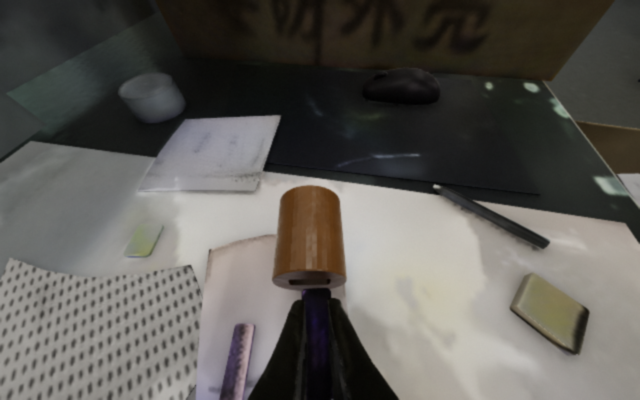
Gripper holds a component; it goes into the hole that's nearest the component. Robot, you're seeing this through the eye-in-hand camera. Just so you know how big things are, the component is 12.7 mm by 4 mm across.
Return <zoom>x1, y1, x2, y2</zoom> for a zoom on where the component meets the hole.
<zoom>210, 200, 410, 400</zoom>
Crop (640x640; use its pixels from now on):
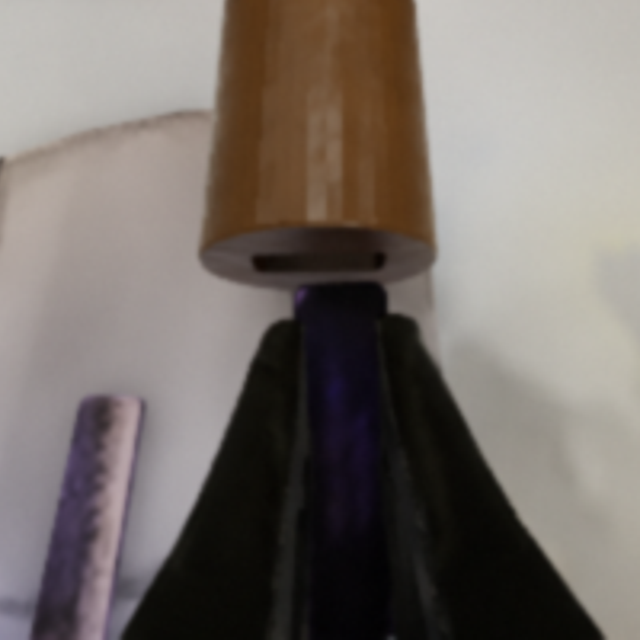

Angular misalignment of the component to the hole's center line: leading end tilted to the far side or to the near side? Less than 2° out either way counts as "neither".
Near side

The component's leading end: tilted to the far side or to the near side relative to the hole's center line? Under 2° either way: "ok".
Near side

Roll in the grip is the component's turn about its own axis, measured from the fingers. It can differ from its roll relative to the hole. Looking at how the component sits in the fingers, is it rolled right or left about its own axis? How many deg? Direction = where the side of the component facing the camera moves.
7° right

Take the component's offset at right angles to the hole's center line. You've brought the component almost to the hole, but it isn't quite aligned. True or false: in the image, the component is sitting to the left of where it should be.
False

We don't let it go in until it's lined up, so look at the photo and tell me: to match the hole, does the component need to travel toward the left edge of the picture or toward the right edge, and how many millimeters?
Toward the left edge, 2.7 mm

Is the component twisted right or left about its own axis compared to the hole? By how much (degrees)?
7° right

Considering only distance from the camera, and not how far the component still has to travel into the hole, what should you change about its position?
Move it closer to the camera

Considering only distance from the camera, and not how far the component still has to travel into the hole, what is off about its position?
It is too far from the camera

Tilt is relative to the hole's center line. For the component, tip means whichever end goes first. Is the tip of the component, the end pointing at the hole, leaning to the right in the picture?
No

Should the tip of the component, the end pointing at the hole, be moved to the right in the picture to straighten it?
Yes

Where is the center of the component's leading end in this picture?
(339, 282)

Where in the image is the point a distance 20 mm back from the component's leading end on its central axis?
(344, 452)

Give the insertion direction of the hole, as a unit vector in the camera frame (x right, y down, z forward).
[-0.02, -0.82, 0.58]

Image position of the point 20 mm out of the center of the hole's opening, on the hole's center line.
(318, 440)

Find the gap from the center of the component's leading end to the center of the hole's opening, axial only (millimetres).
1.6

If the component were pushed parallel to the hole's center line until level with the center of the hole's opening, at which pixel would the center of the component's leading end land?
(339, 270)

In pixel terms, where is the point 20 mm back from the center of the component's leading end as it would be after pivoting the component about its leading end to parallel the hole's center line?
(341, 457)
